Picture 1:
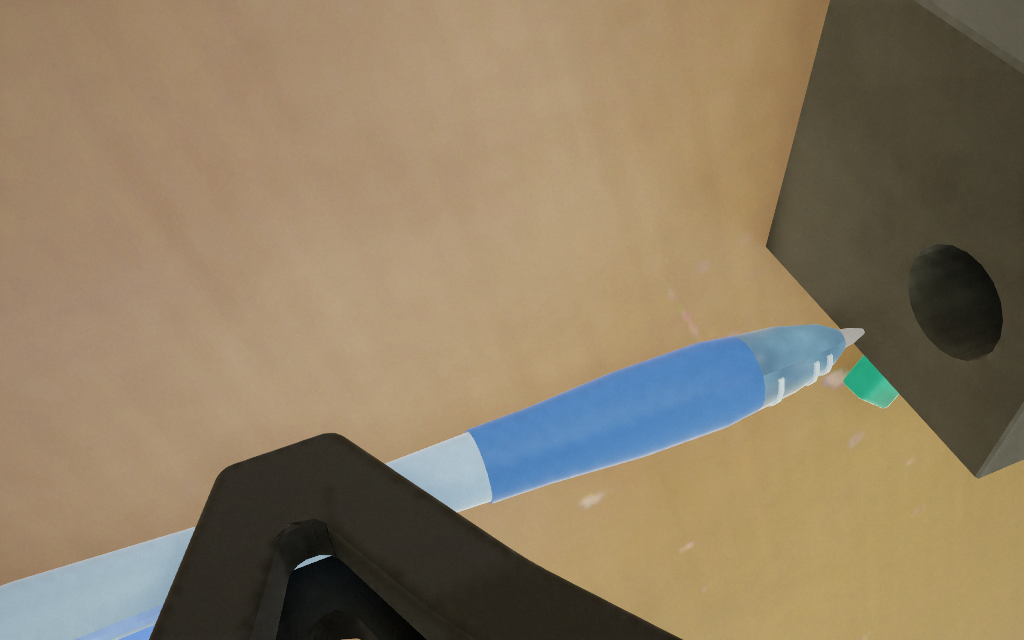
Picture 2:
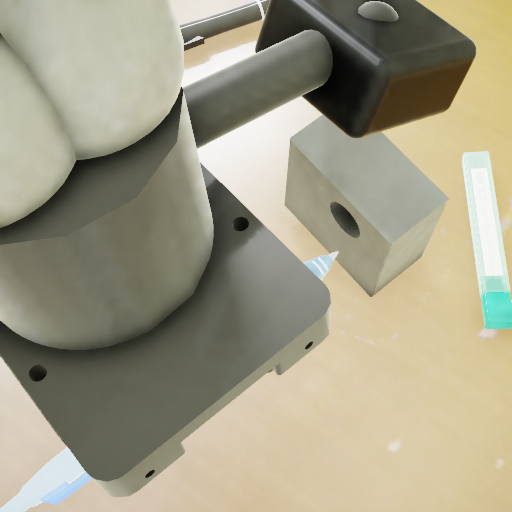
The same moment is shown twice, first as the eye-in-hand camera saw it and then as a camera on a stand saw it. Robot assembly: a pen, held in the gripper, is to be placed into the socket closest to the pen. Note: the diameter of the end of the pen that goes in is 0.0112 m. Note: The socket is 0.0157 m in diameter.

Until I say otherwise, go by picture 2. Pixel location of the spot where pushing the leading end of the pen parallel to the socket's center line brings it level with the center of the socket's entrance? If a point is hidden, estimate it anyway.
(355, 238)
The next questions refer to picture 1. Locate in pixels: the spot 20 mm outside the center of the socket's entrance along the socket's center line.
(824, 348)
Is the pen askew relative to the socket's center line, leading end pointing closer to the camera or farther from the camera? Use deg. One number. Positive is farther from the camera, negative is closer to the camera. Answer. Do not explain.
-1
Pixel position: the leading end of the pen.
(862, 331)
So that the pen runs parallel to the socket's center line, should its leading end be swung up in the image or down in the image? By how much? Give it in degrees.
0°
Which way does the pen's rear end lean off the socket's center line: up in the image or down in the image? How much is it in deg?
0°
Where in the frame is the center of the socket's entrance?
(952, 302)
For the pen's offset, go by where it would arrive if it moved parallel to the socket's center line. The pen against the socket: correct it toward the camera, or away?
toward the camera
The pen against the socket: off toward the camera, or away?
away
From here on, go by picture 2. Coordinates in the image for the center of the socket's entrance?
(344, 219)
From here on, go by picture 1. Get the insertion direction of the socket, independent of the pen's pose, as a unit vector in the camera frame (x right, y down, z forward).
[0.92, -0.29, 0.26]
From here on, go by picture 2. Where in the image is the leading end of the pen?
(337, 251)
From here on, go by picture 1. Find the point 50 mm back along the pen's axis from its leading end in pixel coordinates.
(524, 450)
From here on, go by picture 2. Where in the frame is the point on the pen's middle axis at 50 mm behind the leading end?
(229, 337)
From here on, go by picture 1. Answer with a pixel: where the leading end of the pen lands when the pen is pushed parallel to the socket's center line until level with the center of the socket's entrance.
(913, 313)
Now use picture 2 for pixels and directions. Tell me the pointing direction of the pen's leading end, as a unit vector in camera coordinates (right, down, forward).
[0.77, -0.59, 0.25]
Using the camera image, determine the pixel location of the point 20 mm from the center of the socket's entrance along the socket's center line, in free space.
(302, 252)
